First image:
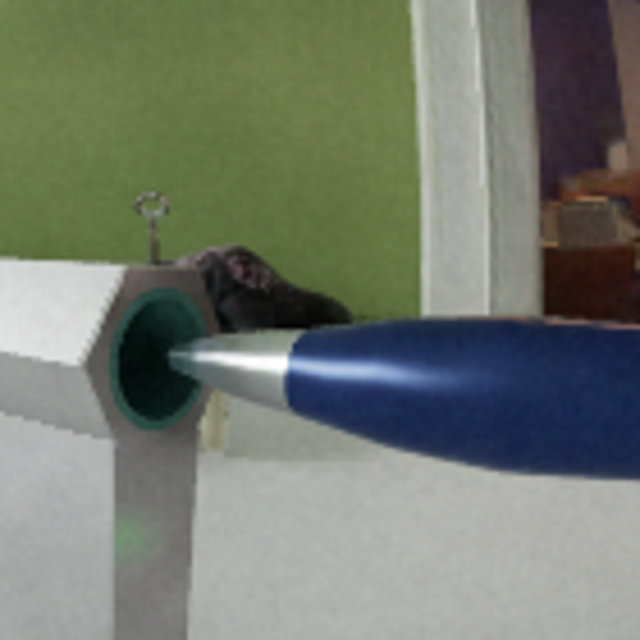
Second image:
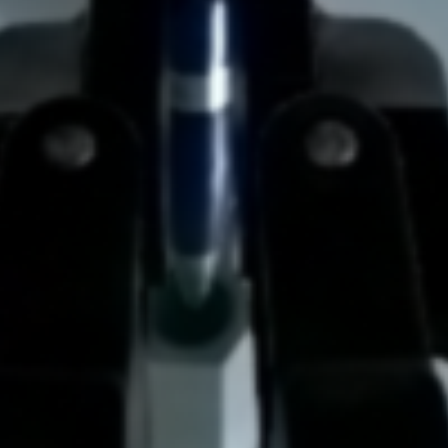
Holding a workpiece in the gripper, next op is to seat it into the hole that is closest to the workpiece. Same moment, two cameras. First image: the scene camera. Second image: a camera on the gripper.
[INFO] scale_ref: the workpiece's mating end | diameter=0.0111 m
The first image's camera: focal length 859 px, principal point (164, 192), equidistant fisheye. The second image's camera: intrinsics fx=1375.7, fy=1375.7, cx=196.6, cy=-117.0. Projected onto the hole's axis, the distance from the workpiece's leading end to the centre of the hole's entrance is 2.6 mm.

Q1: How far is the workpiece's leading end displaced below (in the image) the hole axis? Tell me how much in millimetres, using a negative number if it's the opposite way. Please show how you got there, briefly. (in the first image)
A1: Leading end at (176, 356), hole at (161, 359)
Gap along the axis ≈ 2.6 mm
Pushed straight in, it lands at (156, 354)
Its miss has a component of 4.5 px up in the image
Scale that way ≈ 10.35 px/mm
Offset = 4.5 / 10.35 = 0.4 mm
Answer: -0.4
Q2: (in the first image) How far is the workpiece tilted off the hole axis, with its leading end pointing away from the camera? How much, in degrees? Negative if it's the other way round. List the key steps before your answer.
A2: Leading end at (176, 356)
30 mm back along its center line: (478, 390)
If it were straight, that would be at (479, 390)
The difference has a component of 1.1 px towards the camera
At about 4.83 px/mm, that's 1.1 / 4.83 = 0.2 mm
Its tail end leans asin(0.2 / 30) = 0° that way
Answer: 0
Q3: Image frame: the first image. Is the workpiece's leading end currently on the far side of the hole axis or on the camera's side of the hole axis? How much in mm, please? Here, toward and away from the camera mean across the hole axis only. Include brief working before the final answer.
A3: The first image: leading end at (176, 356), hole at (161, 359)
The second image: leading end at (194, 300), hole at (190, 307)
Let g be the gap along the axis, d the offset away from the first image's camera, and s the offset downward in the first image
s ≈ -0.4 mm
In the first image it looks 1.4 mm out along the axis: 0.74 g + 0.67 d = 1.4
In the second image it looks 0.7 mm across the axis (right is positive): -0.97 d + 0.24 s = 0.7
Solving: g = 2.6 mm, d = -0.8 mm
Answer: 0.8 mm to the camera's side
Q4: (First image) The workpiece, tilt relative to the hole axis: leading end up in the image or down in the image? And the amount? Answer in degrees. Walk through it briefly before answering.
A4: Leading end at (176, 356)
30 mm back along its center line: (478, 390)
If it were straight, that would be at (479, 390)
The difference has a component of 0.3 px down in the image
At about 13.55 px/mm, that's 0.3 / 13.55 = 0.0 mm
Its tail end leans asin(0.0 / 30) = 0° that way
Answer: 0 degrees
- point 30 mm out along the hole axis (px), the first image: (451, 393)
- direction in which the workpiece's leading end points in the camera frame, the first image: [-0.73, 0.03, 0.68]
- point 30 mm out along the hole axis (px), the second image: (187, 170)
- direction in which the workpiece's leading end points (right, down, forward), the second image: [0.00, 0.78, 0.62]
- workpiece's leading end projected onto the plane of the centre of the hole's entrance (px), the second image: (194, 311)
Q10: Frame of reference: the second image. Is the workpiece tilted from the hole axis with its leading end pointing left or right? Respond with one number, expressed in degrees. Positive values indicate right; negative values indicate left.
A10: 0
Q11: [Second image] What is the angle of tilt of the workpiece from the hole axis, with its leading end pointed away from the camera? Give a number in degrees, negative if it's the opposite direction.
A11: 0
